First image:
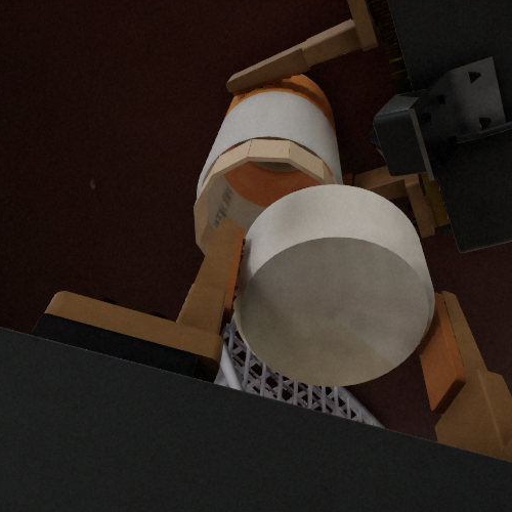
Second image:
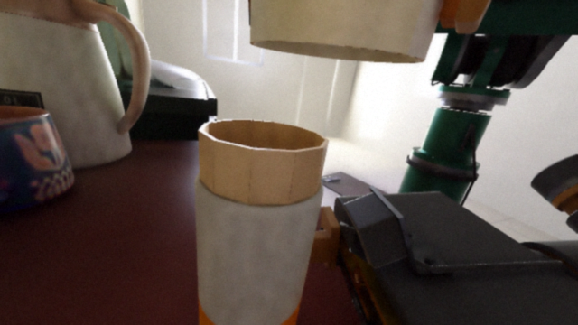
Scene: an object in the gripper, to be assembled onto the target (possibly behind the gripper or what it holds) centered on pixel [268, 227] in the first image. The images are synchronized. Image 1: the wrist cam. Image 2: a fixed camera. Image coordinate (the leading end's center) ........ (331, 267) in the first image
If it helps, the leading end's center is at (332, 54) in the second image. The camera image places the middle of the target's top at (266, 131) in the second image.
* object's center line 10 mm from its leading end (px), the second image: (338, 16)
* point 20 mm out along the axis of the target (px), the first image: (264, 256)
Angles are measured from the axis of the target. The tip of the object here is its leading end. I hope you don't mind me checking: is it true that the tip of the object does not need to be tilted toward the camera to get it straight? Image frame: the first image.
Yes
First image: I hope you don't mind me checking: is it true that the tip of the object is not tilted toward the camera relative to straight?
No
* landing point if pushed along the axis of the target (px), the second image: (316, 140)
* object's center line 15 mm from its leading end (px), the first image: (333, 299)
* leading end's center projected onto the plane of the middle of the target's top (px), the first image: (329, 225)
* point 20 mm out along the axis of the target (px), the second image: (271, 75)
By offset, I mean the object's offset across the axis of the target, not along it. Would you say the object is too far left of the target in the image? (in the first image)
No
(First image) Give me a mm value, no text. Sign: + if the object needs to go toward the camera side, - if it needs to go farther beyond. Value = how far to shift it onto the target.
-1.4
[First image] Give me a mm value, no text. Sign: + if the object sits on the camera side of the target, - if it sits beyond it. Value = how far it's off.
1.4
